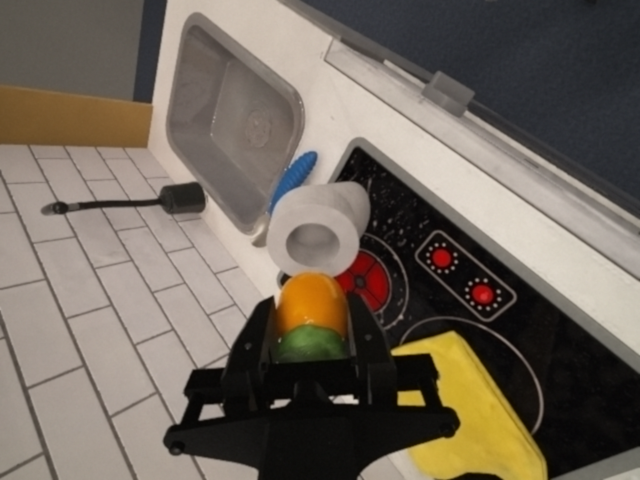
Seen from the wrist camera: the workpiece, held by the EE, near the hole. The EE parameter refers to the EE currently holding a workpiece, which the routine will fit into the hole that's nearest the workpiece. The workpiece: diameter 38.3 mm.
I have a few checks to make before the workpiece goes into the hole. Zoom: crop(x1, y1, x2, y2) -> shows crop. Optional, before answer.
crop(230, 160, 450, 380)
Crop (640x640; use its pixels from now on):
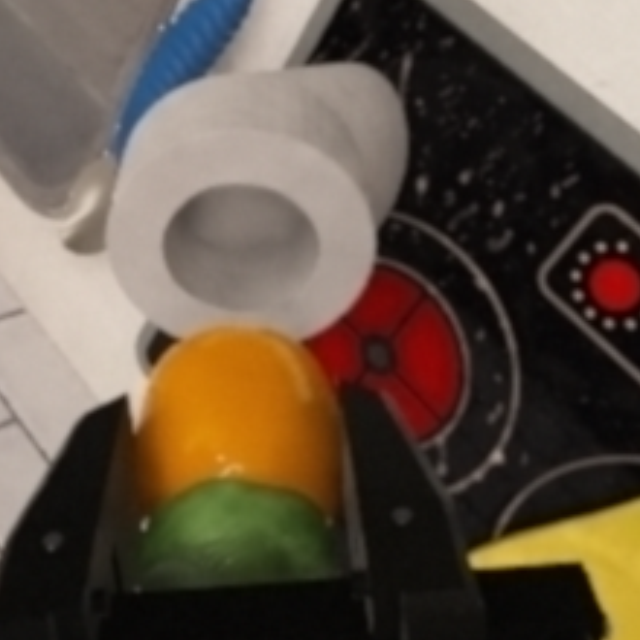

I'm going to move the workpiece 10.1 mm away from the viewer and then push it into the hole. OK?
No. Tilt the workpiece's tail end 8° toward the viewer, pivoting on its leading end. Then make that move, and guide it straight in.

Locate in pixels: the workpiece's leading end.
(240, 369)

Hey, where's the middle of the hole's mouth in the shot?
(240, 250)

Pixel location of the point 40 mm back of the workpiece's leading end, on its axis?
(238, 554)

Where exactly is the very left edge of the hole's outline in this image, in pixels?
(161, 247)

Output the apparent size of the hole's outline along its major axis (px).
158 px

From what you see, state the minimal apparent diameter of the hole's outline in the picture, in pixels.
127 px

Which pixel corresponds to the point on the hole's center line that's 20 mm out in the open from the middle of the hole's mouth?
(239, 297)

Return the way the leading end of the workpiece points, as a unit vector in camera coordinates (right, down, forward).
[-0.01, -0.67, 0.74]

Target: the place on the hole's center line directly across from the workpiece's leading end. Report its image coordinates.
(235, 405)

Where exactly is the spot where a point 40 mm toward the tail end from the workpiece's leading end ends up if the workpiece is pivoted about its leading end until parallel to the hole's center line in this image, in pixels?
(235, 534)

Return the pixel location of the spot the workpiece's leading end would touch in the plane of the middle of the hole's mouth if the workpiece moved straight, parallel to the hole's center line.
(244, 217)

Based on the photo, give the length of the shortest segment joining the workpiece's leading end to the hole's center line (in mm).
10.1 mm
